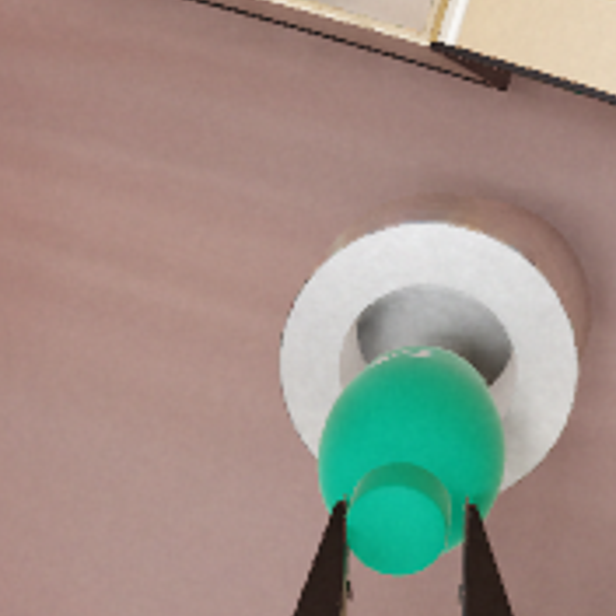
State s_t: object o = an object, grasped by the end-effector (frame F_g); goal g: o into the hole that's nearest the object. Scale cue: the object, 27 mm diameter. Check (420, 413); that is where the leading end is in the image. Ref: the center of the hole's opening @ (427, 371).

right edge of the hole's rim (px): (515, 389)
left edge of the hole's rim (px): (339, 353)
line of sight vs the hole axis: 18°
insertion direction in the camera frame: [0.22, -0.21, 0.95]
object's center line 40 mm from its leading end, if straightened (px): (398, 518)
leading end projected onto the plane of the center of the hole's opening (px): (423, 399)
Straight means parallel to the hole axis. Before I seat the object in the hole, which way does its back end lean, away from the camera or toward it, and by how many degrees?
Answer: Away from the camera, by 2 degrees.
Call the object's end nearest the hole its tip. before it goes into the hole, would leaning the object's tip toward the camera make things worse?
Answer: yes
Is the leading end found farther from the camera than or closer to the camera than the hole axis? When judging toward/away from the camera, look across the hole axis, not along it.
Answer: farther
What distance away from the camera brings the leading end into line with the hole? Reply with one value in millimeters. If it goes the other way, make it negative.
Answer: -4.8
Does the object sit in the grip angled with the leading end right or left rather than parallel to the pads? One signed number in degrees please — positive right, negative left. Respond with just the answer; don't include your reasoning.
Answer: 5
